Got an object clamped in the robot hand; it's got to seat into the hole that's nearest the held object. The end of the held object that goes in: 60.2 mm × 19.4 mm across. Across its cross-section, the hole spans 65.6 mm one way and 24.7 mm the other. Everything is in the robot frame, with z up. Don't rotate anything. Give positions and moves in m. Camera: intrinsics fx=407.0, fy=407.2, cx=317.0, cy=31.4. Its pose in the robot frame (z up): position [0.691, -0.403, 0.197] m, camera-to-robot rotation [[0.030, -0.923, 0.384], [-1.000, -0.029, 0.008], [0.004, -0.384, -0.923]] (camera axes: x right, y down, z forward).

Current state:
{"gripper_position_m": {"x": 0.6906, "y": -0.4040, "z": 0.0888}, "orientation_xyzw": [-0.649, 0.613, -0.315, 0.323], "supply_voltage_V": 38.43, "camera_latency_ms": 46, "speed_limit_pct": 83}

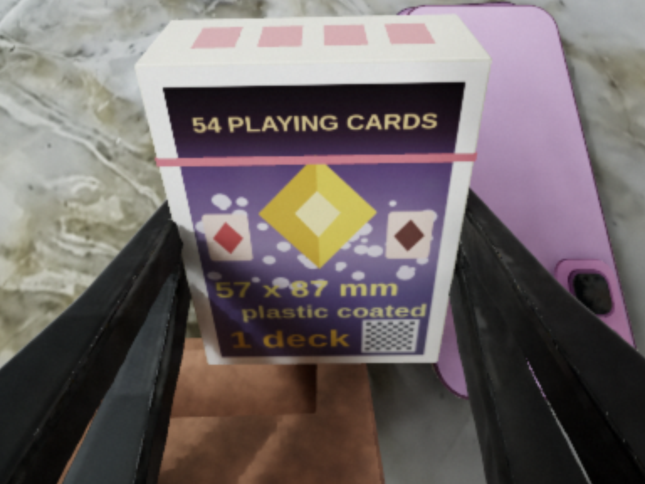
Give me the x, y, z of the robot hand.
{"x": 0.6906, "y": -0.4040, "z": 0.0888}
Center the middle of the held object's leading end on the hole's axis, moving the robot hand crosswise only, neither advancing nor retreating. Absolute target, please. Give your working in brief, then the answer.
Now at {"x": 0.6906, "y": -0.4040, "z": 0.0888}
Move by {"x": -0.0020, "y": 0.0347, "z": -0.0007}
x: 0.6906 - 0.0020 = 0.6886
y: -0.4040 + 0.0347 = -0.3693
z: 0.0888 - 0.0007 = 0.0881
Answer: {"x": 0.6886, "y": -0.3693, "z": 0.0881}
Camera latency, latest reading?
46 ms
